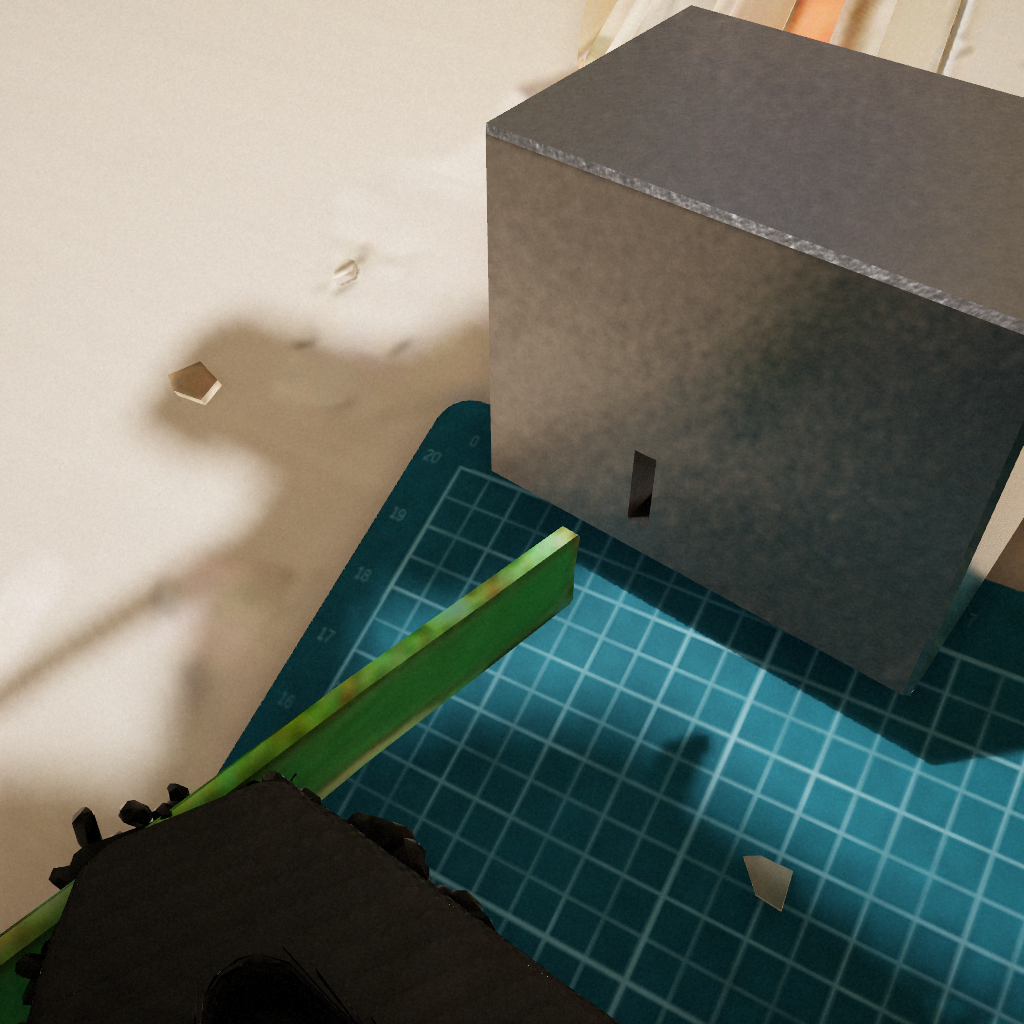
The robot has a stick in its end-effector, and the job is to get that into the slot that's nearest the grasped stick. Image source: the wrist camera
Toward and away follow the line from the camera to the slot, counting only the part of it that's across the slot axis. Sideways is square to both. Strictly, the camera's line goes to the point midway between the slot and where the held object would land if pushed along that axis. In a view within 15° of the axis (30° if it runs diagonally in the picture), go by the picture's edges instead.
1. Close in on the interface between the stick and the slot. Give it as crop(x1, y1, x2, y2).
crop(240, 340, 780, 880)
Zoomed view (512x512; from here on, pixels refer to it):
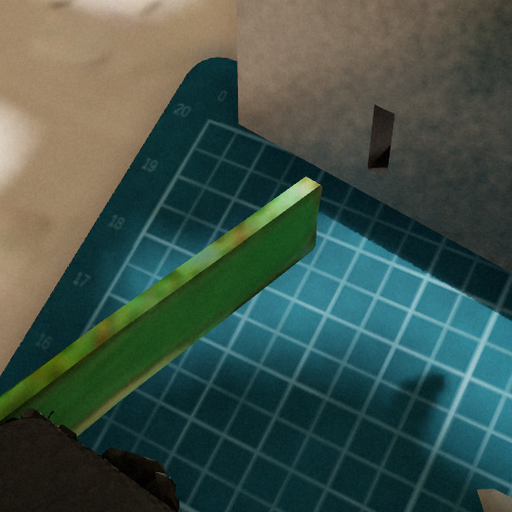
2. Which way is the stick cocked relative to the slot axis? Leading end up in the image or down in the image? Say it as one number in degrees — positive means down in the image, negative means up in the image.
6
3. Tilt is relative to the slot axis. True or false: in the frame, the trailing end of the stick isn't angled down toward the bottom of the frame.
True
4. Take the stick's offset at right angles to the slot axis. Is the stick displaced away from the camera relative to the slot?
No
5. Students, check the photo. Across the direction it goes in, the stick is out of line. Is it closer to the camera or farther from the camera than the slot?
Closer
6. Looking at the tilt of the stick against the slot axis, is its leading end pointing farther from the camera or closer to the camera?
Farther
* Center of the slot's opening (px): x=380, y=142
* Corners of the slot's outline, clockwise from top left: x=374, y=103, x=394, y=114, x=386, y=178, x=367, y=168
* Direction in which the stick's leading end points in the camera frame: [0.65, -0.44, 0.61]
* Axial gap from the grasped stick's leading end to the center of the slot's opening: 16.5 mm
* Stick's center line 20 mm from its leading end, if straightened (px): x=186, y=338
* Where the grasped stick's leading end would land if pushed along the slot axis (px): x=400, y=124
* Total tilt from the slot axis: 8 degrees
